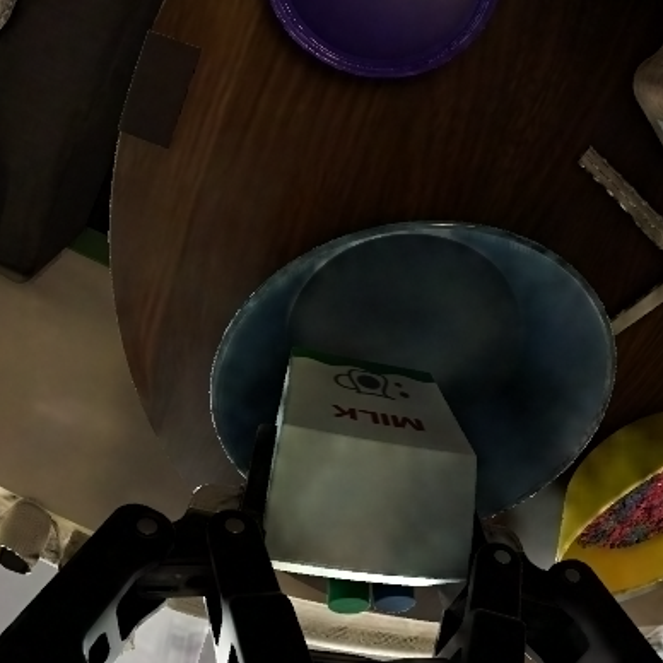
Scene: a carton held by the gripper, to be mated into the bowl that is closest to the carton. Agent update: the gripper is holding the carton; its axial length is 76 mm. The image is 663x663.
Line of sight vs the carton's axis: 29°
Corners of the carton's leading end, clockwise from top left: [292, 344], [432, 371], [395, 487], [266, 466]
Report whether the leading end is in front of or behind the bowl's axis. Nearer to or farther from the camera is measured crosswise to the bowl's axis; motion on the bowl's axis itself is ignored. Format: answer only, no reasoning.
In front
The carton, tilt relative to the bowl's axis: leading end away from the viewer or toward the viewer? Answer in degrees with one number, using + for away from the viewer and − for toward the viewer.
15
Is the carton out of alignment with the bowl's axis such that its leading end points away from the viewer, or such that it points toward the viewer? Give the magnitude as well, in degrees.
Away, 15°
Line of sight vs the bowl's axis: 44°
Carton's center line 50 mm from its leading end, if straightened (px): [350, 538]
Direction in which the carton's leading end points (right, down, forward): [-0.09, -0.17, 0.98]
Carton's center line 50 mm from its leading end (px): [359, 507]
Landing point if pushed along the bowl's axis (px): [346, 389]
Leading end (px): [347, 422]
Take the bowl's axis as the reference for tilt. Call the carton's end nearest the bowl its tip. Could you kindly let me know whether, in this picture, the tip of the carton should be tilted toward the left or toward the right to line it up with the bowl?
The tip should be tilted toward the right.
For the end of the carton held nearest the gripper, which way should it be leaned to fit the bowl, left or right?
left
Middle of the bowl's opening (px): [421, 420]
